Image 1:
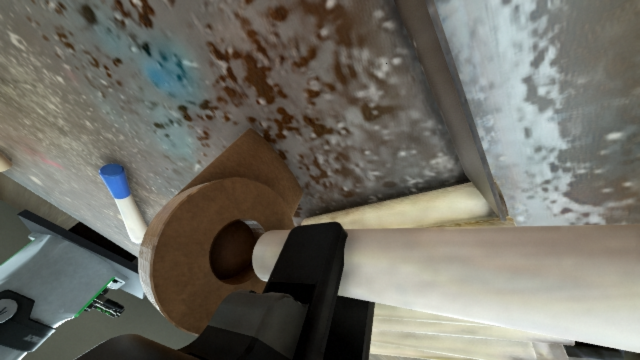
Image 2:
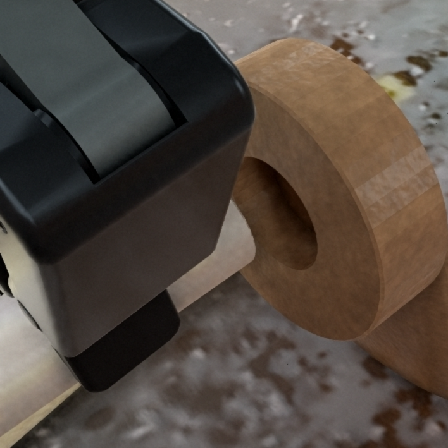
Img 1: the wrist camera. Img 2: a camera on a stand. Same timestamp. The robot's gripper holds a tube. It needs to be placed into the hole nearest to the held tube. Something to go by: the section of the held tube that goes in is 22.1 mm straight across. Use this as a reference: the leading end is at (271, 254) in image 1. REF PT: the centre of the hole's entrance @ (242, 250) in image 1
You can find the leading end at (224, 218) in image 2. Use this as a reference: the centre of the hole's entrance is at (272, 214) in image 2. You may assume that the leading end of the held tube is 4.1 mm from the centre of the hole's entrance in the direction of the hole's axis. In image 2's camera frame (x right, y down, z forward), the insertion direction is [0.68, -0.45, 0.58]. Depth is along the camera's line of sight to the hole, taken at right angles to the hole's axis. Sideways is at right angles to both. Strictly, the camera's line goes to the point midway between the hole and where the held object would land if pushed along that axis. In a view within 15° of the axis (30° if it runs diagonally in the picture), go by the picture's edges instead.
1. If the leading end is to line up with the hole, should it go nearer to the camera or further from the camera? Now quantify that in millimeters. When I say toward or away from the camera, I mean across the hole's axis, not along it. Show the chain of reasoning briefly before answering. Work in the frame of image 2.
Image 2: leading end at (224, 218), hole at (272, 214)
Image 1: leading end at (271, 254), hole at (242, 250)
Let g be the gap along the axis, d the offset away from image 2's camera, and s the offset downward in image 2
s ≈ -4.8 mm
In image 2 it looks 9.1 mm out along the axis: 0.89 g + 0.45 d + 0.01 s = 9.1
In image 1 it looks 13.3 mm out along the axis: 0.5 g + 0.79 d - 0.34 s = 13.3
Solving: g = 4.1 mm, d = 12.2 mm
=> 12.2 mm nearer
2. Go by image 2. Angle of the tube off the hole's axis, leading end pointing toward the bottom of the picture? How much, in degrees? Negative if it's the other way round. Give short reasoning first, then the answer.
Leading end at (224, 218)
30 mm back along its center line: (104, 297)
If it were straight, that would be at (105, 292)
The difference has a component of 3.5 px toward the bottom of the picture
At about 5.01 px/mm, that's 3.5 / 5.01 = 0.7 mm
Its tail end leans asin(0.7 / 30) = 1° that way, so its leading end points toward the top of the picture
=> -1
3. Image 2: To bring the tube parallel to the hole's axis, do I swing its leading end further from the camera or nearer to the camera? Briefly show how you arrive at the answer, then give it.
If it were straight, the tube would be seen about 66° from end-on
It's seen about 71° from end-on
Its tail end leans 71 - 66 = 5° further from the camera, so its leading end points nearer to the camera
=> Further
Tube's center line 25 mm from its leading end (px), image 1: (315, 258)
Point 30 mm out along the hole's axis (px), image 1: (287, 258)
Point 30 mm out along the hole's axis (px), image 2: (153, 290)
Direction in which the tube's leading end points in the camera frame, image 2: [0.71, -0.49, 0.50]
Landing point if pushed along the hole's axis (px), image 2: (239, 208)
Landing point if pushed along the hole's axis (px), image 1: (266, 254)
